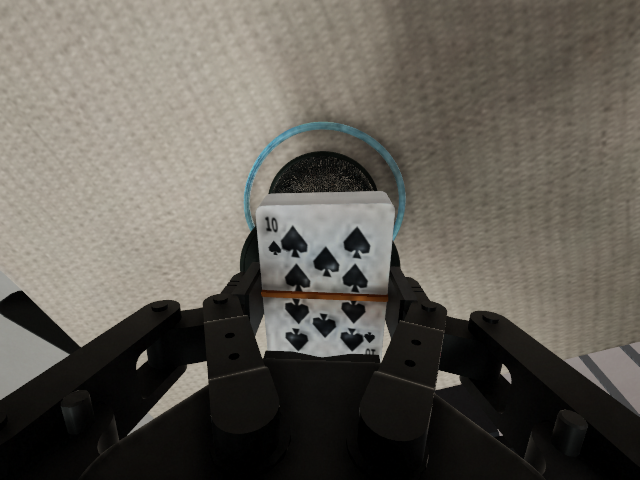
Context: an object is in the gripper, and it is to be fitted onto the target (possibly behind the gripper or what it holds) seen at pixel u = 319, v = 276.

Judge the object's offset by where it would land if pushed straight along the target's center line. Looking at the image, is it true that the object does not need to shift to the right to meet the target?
Yes
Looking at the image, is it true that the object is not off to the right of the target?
No
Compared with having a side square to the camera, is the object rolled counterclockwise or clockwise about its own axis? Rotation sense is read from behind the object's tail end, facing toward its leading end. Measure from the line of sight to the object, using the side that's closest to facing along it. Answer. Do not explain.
Counterclockwise
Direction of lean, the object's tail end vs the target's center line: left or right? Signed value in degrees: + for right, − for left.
0
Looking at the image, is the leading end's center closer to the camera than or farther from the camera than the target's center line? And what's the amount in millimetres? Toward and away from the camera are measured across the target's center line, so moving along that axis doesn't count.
Closer, 7.7 mm
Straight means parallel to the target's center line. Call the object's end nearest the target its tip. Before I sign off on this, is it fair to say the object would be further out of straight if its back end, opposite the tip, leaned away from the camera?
No
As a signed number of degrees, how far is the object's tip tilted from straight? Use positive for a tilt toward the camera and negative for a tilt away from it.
-5°
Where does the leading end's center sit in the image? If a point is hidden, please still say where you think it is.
(325, 275)
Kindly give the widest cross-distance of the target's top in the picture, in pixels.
162 px
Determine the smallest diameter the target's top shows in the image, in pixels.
133 px
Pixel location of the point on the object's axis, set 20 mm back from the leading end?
(324, 298)
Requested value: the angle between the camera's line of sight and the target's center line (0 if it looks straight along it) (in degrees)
35°
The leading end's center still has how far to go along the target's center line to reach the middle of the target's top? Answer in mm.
9.0 mm
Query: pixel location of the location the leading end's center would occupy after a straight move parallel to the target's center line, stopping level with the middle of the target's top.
(326, 265)
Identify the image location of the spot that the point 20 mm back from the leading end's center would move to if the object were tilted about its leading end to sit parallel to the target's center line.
(324, 301)
